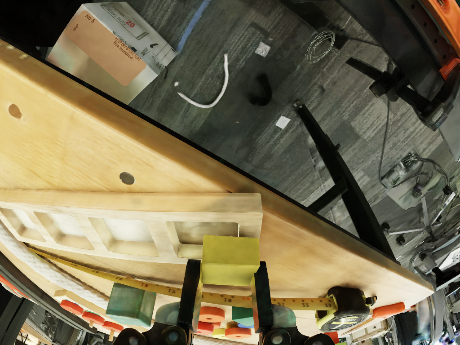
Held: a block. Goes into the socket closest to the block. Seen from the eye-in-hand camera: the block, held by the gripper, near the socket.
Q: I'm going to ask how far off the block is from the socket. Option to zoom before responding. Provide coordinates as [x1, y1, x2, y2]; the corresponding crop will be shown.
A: [100, 115, 330, 345]
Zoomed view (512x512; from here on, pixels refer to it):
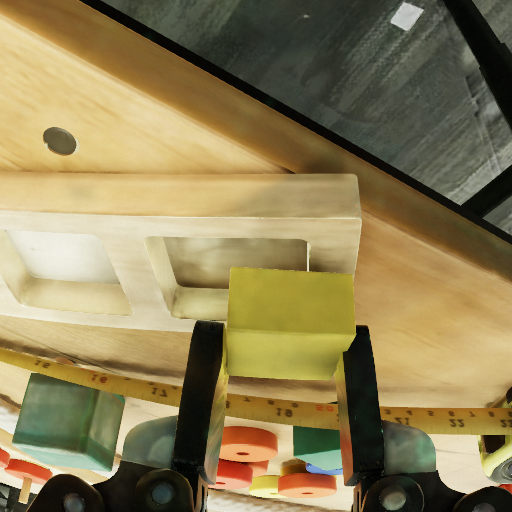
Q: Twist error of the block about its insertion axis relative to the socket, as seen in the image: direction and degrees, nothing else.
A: clockwise 6.9°
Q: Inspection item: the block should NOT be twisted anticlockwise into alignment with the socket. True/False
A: False
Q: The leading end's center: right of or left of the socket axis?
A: Right
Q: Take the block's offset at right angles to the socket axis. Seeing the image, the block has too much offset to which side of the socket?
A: The right
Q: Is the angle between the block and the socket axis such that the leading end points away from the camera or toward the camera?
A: Toward
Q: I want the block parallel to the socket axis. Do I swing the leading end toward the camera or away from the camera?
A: Away
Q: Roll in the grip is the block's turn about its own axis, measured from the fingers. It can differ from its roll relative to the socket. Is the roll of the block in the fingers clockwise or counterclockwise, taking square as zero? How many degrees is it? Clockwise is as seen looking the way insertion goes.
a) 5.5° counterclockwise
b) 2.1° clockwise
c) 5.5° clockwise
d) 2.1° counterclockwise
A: c
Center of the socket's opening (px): (232,283)
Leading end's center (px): (285,300)
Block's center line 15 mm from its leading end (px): (284,355)
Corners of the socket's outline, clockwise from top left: (142,234), (309,236), (307,321), (171,318)
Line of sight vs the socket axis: 55.8°
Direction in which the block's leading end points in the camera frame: [0.01, -0.70, 0.71]
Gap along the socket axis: 4.6 mm
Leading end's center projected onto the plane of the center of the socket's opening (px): (285,285)
